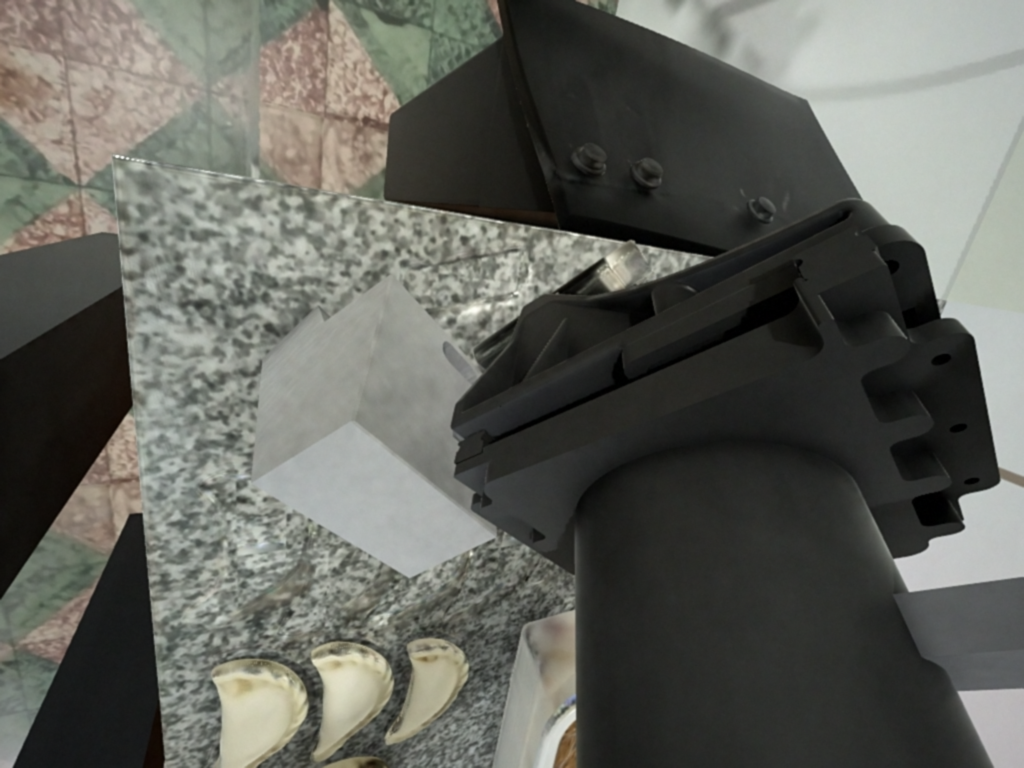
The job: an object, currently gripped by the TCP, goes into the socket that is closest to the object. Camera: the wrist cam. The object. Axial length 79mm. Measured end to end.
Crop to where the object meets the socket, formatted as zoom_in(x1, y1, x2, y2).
zoom_in(390, 230, 700, 540)
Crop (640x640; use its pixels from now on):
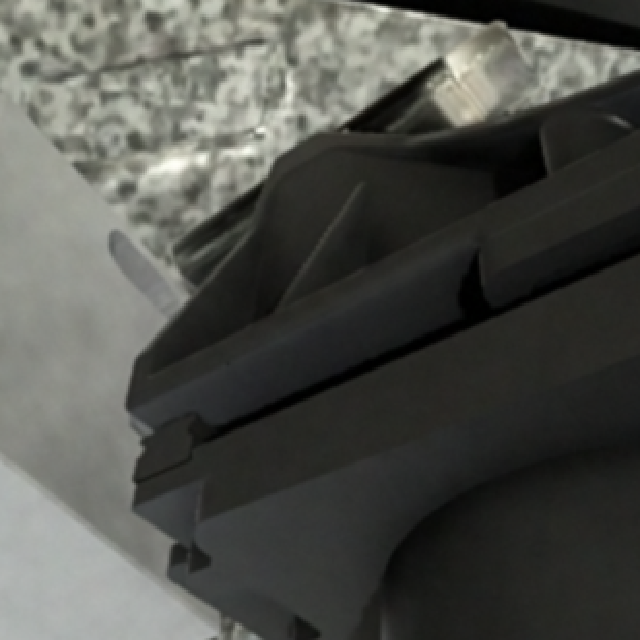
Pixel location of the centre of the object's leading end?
[205, 283]
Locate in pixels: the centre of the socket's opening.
[147, 278]
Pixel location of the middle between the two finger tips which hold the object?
[338, 188]
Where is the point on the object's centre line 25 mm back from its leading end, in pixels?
[298, 222]
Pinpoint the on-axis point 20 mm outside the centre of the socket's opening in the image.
[220, 233]
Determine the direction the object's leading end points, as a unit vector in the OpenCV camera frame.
[-0.78, 0.49, 0.38]
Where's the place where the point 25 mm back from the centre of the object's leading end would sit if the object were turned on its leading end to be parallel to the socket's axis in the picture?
[303, 225]
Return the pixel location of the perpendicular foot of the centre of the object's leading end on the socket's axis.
[194, 249]
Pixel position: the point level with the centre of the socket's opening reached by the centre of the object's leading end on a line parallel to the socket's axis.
[156, 312]
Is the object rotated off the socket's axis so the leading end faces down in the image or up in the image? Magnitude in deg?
3° down
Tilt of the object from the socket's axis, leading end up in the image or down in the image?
Down
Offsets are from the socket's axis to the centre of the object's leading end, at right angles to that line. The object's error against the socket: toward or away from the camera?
Toward
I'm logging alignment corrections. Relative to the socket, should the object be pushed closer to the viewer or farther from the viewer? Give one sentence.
It should be pushed farther from the viewer.
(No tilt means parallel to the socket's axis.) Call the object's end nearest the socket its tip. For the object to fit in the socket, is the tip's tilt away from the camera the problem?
Yes
